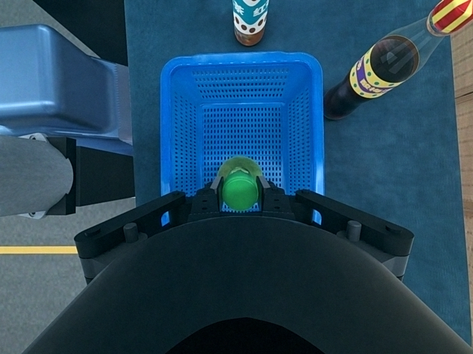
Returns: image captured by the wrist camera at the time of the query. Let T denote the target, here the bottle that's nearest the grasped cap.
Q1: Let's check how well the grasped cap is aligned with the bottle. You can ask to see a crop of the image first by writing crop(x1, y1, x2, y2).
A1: crop(200, 150, 300, 250)
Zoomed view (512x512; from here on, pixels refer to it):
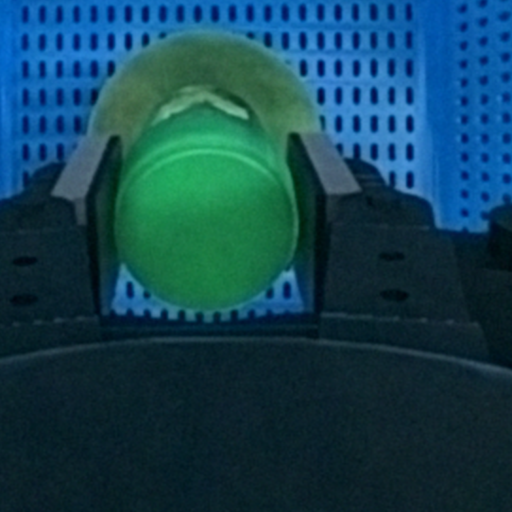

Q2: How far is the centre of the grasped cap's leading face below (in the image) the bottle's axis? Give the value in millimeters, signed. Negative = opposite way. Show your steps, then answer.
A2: Leading end at [204, 193], bottle at [201, 150]
Gap along the axis ≈ 35.7 mm
Pushed straight on, it lands at [206, 184]
Its miss has a component of 33.8 px toward the bottom of the picture
Scale that way ≈ 4.66 px/mm
Offset = 33.8 / 4.66 = 7.3 mm
=> 7.3

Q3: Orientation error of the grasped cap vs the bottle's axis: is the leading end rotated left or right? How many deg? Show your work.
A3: Leading end at [204, 193]
10 mm back along its center line: [205, 212]
If it were straight, that would be at [203, 196]
The difference has a component of 1.6 px right
At about 6.05 px/mm, that's 1.6 / 6.05 = 0.3 mm
Its back end leans asin(0.3 / 10) = 2° that way, so its leading end points left
=> 2 degrees left

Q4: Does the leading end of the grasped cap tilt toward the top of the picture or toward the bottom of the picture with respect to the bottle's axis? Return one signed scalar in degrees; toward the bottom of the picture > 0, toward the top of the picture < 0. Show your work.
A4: Leading end at [204, 193]
10 mm back along its center line: [205, 212]
If it were straight, that would be at [203, 196]
The difference has a component of 16.4 px toward the bottom of the picture
At about 6.05 px/mm, that's 16.4 / 6.05 = 2.7 mm
Its back end leans asin(2.7 / 10) = 16° that way, so its leading end points toward the top of the picture
=> -16
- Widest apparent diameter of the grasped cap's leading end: 174 px
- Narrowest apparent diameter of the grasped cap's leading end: 164 px
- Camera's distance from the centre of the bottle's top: 19.8 cm
